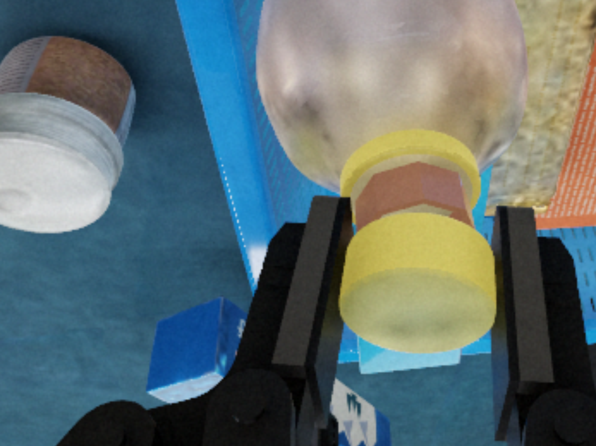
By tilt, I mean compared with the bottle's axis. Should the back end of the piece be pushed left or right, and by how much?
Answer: Right, 8°
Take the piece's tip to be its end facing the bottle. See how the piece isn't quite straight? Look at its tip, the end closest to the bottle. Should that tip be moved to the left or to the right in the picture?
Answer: Left
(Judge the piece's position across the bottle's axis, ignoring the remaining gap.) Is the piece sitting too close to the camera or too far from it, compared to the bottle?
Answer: Too far
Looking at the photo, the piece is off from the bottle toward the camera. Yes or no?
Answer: No
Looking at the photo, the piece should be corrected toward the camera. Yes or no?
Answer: Yes
